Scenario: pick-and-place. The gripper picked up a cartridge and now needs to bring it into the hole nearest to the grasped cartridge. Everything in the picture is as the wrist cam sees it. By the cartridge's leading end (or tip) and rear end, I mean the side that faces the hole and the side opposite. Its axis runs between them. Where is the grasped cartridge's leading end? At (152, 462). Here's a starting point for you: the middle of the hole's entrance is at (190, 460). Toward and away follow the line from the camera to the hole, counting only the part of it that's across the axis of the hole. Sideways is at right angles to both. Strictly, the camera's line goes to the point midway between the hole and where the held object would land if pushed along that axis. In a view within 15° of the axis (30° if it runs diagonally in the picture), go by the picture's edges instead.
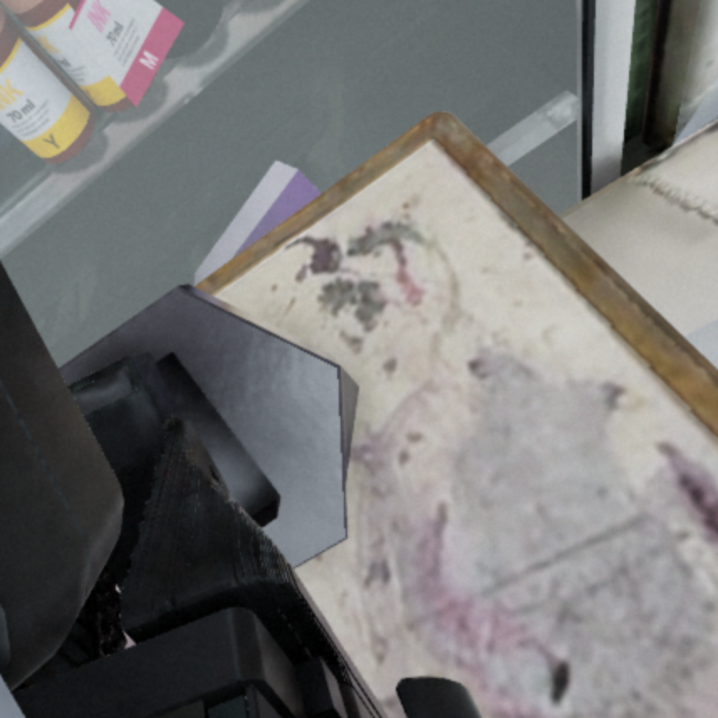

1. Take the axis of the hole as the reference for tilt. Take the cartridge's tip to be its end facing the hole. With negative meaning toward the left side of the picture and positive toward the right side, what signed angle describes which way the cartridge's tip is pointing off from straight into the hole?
+5°
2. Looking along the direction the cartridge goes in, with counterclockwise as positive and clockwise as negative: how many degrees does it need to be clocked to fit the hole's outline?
8°
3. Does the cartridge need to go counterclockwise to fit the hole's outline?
Yes
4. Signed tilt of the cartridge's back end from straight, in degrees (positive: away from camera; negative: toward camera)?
-3°
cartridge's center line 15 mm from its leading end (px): (138, 477)
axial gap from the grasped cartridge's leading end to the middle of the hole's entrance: 8.4 mm
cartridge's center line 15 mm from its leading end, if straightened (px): (141, 482)
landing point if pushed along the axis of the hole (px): (157, 453)
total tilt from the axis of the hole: 5°
